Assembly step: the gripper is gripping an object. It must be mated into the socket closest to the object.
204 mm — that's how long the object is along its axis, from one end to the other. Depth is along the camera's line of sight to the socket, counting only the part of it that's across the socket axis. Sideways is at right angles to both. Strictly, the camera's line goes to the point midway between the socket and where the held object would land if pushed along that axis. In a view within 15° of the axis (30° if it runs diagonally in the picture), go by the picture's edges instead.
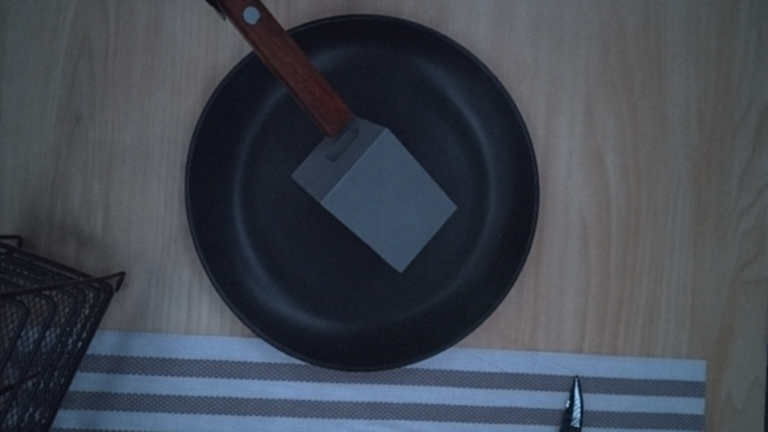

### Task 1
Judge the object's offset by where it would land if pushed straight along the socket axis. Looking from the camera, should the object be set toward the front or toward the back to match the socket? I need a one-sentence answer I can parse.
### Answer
It should be set toward the front.
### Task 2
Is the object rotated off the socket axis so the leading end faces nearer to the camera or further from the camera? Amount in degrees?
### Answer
Nearer, 4°
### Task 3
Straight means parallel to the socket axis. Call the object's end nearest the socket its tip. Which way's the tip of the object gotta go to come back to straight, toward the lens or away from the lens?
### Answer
Away
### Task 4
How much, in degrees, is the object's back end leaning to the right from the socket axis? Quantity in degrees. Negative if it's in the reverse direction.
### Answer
4
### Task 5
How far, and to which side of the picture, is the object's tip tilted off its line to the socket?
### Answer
4° to the left
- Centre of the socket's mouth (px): x=342, y=144
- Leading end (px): x=340, y=126
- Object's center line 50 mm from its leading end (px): x=268, y=39
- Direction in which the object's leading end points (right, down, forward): [0.57, 0.65, 0.51]
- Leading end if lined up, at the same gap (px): x=337, y=139
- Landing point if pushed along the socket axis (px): x=345, y=131
